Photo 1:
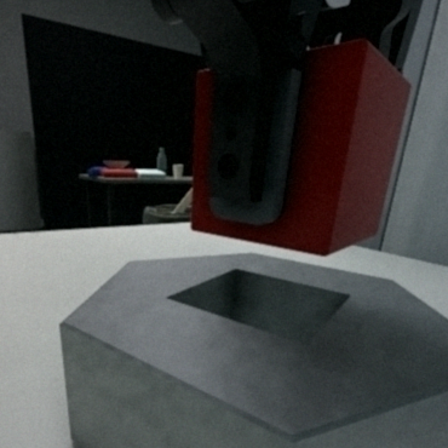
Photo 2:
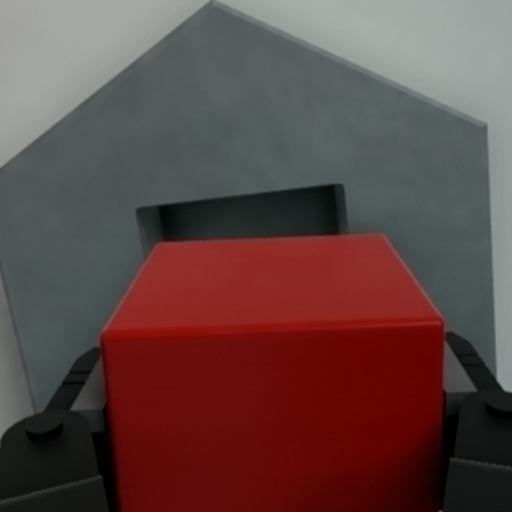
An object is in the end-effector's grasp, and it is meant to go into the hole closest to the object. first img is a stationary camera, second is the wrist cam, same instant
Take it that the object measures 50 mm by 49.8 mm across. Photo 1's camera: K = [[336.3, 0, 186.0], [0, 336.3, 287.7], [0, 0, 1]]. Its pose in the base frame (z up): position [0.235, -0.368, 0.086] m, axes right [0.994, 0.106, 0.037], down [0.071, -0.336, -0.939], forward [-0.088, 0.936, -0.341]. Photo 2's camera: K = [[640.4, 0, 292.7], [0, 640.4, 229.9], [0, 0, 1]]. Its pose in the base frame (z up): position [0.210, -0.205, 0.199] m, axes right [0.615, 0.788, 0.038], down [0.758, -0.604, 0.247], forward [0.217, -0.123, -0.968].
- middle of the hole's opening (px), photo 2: x=253, y=293
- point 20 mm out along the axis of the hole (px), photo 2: x=251, y=322
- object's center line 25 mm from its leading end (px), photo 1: x=294, y=161
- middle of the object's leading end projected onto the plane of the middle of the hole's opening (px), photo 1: x=276, y=295
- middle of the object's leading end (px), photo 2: x=275, y=342
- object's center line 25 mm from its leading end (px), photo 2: x=276, y=397
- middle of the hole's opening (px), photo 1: x=261, y=296
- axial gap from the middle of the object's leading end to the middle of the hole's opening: 24 mm
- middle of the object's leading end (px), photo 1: x=284, y=233
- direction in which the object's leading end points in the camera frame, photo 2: [-0.04, -0.25, 0.97]
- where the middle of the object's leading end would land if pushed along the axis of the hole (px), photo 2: x=274, y=304

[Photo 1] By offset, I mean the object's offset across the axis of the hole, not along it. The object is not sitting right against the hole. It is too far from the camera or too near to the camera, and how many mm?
Too far from the camera, by 3 mm.

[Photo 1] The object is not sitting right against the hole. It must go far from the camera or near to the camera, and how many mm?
Near to the camera, by 3 mm.
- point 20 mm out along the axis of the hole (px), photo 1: x=267, y=245

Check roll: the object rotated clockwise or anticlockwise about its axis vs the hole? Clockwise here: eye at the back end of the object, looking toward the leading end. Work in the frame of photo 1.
clockwise
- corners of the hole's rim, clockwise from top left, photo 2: x=134, y=207, x=343, y=182, x=362, y=372, x=168, y=396

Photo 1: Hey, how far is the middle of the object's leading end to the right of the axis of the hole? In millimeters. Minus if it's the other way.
5

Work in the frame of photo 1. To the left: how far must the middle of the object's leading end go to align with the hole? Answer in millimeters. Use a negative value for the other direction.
5
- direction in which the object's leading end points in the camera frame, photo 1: [-0.04, 0.94, 0.34]

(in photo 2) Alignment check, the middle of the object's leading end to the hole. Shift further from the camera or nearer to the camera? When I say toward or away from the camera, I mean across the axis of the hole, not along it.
nearer

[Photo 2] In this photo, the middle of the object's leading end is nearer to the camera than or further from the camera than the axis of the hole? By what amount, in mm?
further, 3 mm
